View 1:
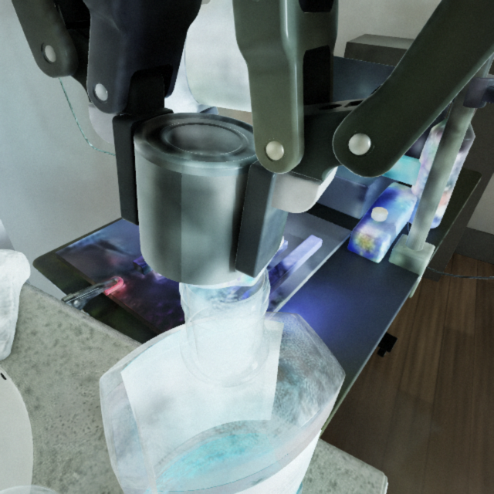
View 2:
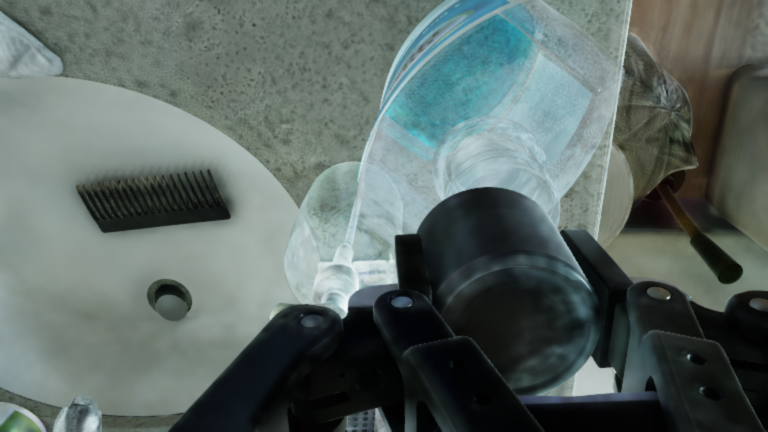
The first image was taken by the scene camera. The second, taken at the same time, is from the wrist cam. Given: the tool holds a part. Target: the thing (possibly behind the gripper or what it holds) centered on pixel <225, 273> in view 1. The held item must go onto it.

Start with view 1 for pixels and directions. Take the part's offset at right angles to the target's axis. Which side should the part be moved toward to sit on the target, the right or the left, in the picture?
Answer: right
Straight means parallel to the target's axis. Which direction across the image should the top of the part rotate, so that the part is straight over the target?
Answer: Left
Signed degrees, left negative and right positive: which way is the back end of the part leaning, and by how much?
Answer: +4°
